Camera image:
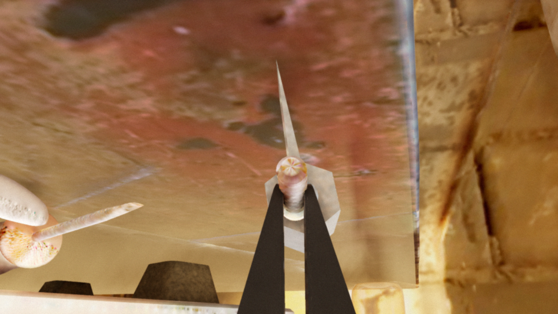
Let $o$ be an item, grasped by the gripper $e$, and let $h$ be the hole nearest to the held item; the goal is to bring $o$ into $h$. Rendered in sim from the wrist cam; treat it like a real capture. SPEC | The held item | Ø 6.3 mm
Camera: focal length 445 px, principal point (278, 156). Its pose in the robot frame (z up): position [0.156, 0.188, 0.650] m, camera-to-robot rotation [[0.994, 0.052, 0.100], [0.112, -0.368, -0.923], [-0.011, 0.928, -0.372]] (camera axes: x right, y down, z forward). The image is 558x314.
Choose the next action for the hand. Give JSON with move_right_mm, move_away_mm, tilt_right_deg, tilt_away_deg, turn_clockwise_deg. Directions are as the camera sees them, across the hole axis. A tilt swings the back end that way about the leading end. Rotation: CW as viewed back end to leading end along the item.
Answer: {"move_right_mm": 1.5, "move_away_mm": 3.1, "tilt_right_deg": 1, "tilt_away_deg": -1, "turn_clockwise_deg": 0}
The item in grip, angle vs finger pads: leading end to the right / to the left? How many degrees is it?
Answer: Right, 2 deg
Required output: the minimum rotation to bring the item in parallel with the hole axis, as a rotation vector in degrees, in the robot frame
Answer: [1, 0, -1]
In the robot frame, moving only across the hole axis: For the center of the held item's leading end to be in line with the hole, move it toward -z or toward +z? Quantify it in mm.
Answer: -z, 3.1 mm
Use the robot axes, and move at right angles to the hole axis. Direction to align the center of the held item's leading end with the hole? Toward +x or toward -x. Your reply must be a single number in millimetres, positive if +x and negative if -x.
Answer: 1.4
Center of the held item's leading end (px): (295, 207)
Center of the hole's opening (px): (301, 196)
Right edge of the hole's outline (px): (318, 195)
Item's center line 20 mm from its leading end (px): (291, 174)
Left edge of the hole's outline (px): (285, 196)
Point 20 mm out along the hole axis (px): (302, 163)
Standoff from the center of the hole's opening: 2.3 mm
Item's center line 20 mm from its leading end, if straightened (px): (293, 175)
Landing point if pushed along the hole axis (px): (295, 210)
